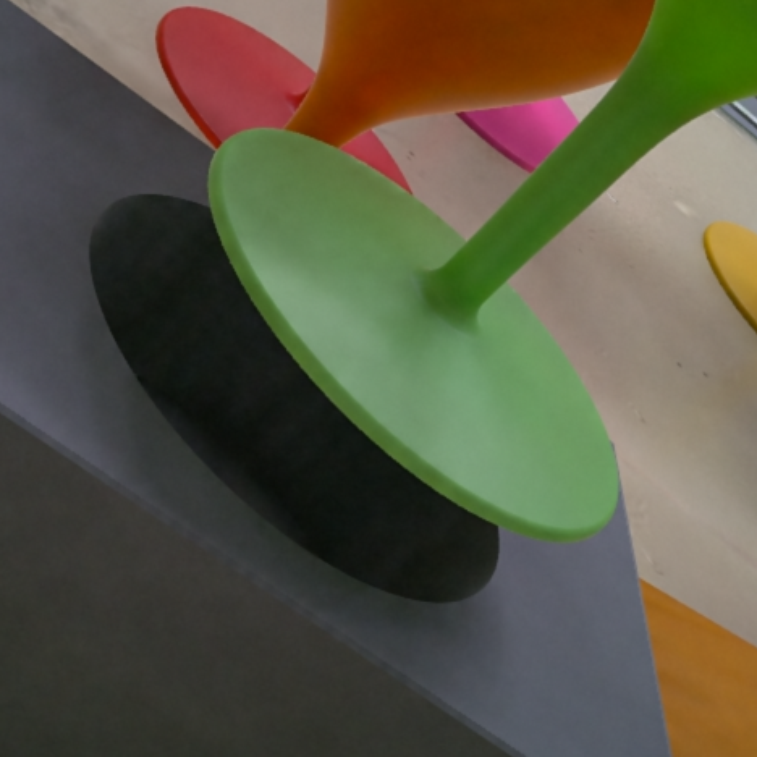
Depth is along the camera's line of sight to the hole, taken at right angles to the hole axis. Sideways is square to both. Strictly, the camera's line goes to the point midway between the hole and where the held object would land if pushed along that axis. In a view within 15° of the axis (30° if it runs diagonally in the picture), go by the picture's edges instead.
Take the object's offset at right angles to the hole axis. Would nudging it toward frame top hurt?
No

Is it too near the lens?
Yes

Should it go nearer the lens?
No
